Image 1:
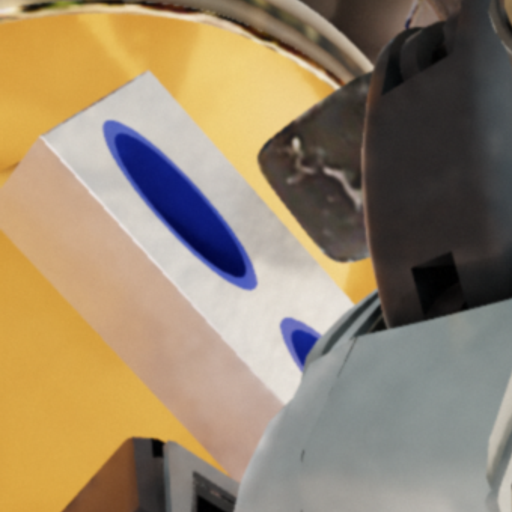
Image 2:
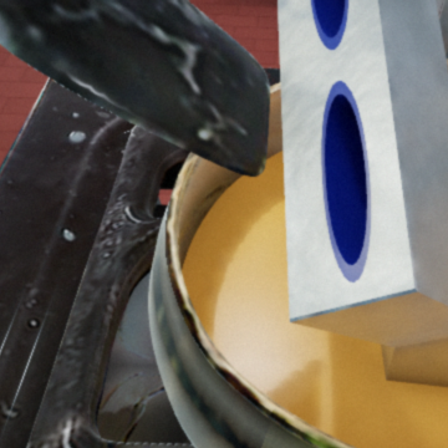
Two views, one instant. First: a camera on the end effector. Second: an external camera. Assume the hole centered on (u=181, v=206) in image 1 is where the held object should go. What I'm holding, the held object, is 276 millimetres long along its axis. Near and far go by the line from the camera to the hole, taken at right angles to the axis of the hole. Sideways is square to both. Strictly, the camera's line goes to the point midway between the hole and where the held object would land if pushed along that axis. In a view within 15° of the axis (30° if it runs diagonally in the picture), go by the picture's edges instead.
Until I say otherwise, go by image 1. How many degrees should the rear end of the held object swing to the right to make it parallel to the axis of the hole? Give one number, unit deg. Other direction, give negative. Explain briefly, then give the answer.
Leading end at (291, 214)
20 mm back along its center line: (340, 187)
If it were straight, that would be at (328, 186)
The difference has a component of 11.9 px to the right
At about 3.99 px/mm, that's 11.9 / 3.99 = 3.0 mm
Its rear end leans asin(3.0 / 20) = 9° that way, so its leading end points to the left
Answer: -9
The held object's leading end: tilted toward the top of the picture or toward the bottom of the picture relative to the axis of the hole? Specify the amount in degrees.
3 degrees down
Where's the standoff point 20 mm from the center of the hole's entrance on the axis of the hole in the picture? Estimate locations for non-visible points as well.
(214, 176)
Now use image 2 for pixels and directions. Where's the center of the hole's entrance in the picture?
(345, 174)
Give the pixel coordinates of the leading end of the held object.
(268, 125)
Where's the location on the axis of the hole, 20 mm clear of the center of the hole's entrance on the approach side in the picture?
(291, 135)
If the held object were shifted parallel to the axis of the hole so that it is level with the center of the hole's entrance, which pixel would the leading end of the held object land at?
(280, 134)
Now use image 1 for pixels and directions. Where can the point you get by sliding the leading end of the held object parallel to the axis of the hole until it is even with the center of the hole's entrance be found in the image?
(283, 220)
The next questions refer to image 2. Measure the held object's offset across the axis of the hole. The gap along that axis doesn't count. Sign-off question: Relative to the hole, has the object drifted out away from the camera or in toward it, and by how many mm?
Out away from the camera, 25.5 mm
